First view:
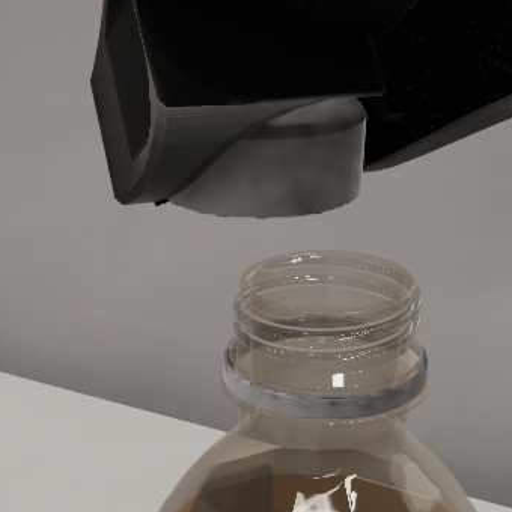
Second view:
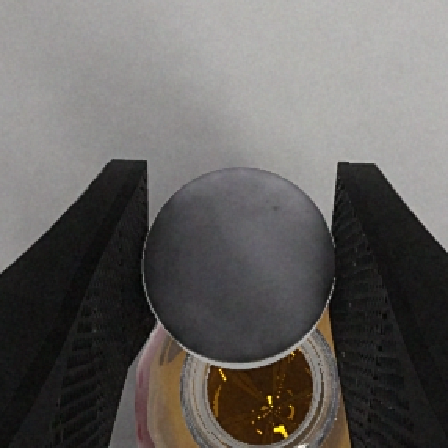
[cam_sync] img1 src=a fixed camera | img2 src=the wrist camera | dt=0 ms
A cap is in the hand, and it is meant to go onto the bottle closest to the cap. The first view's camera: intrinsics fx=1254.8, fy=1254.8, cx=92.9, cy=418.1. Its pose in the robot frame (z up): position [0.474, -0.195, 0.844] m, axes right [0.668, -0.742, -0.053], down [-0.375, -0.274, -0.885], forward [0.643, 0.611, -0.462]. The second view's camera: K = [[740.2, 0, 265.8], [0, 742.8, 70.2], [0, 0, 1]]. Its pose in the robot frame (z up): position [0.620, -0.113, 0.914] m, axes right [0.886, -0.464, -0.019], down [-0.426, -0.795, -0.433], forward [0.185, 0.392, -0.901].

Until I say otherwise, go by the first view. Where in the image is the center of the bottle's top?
(325, 278)

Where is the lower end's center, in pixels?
(258, 188)

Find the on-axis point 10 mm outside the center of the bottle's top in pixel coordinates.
(328, 211)

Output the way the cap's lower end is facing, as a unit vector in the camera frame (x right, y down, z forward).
[0.03, 0.89, 0.45]

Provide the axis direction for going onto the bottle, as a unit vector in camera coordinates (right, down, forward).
[0.05, 0.89, 0.46]

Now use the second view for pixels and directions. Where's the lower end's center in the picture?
(240, 273)

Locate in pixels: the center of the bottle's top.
(257, 378)

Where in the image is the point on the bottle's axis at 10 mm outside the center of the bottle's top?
(256, 374)

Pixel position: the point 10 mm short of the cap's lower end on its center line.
(239, 261)

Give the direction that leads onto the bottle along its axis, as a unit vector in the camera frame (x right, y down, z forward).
[0.02, 0.43, 0.90]

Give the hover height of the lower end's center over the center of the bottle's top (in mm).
9 mm

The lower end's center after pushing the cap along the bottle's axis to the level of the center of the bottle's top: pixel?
(243, 282)

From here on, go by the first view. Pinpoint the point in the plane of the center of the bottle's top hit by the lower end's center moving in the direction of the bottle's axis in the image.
(258, 247)

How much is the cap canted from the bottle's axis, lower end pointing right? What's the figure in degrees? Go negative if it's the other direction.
-1

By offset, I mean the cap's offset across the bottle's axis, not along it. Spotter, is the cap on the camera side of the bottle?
No

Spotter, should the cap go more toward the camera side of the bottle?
Yes

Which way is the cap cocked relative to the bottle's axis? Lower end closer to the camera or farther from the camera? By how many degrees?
closer, 1 deg

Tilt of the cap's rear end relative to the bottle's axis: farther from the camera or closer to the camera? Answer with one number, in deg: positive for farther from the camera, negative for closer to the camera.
+1

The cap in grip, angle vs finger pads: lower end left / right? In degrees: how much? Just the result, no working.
right, 2 deg

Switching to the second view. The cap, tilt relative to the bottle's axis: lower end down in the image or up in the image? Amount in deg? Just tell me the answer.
0 deg
